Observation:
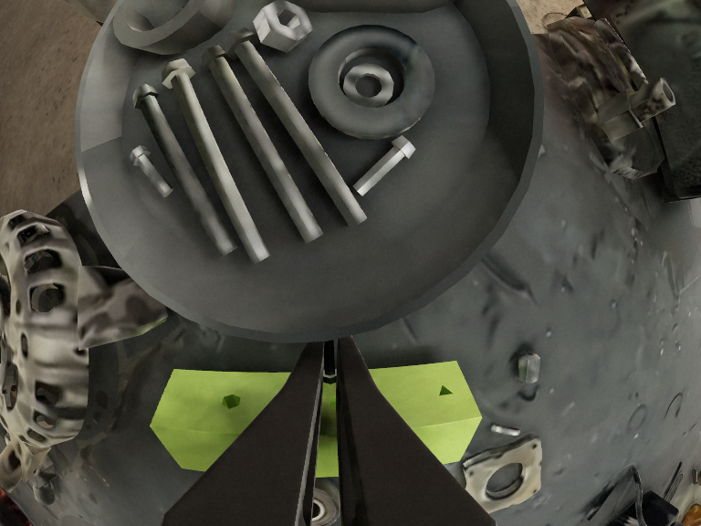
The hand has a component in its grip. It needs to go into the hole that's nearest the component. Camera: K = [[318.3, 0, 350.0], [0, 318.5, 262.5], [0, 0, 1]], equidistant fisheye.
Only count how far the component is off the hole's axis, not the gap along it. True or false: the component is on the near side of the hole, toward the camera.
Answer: False
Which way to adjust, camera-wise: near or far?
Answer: Near.
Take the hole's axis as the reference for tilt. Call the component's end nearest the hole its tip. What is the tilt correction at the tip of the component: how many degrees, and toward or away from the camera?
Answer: 13° away from the camera
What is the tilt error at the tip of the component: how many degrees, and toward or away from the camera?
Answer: 13° toward the camera
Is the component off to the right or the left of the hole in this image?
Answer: The left
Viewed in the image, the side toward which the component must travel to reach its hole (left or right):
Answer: Right
